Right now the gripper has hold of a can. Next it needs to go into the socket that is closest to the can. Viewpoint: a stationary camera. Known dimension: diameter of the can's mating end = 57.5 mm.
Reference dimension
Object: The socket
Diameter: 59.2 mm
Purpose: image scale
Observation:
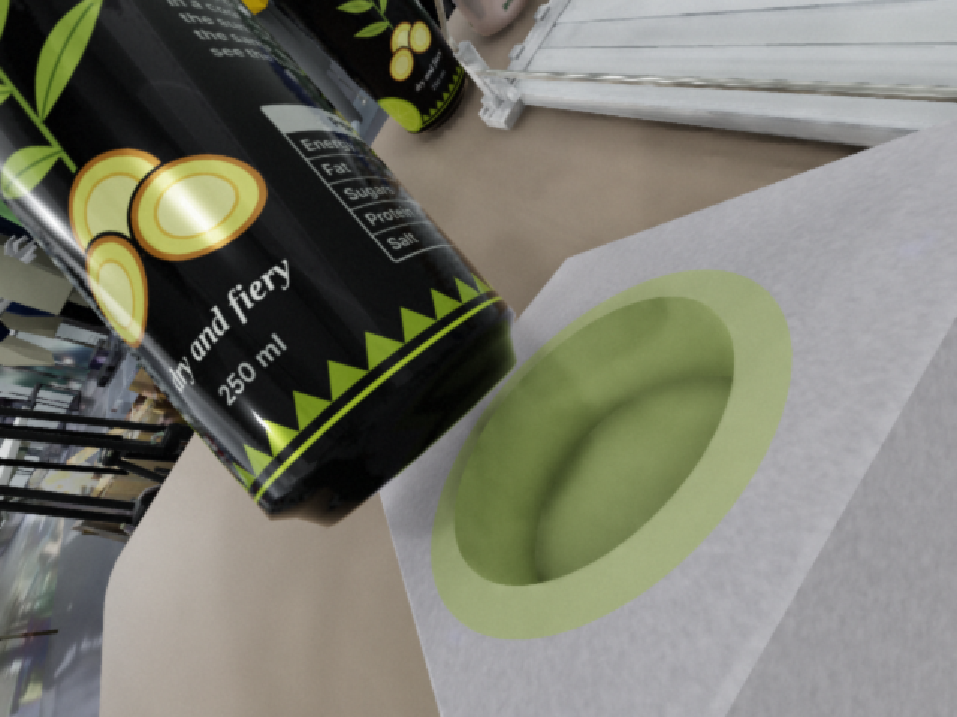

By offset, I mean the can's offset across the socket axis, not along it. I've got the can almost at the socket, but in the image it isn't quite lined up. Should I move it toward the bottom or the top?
top

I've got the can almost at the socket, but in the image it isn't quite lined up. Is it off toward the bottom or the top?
bottom

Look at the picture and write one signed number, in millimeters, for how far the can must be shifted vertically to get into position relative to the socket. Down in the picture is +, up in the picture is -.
-19.6 mm

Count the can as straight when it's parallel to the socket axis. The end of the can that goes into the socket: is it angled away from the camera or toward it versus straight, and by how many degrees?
Toward the camera, 16°

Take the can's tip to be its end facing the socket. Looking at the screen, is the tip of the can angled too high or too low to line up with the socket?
Too low

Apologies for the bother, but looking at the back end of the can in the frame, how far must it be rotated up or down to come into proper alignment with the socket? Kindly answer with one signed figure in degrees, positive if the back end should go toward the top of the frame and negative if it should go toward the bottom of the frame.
-9°

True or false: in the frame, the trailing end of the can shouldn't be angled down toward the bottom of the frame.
False

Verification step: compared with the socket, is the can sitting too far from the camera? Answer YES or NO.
YES
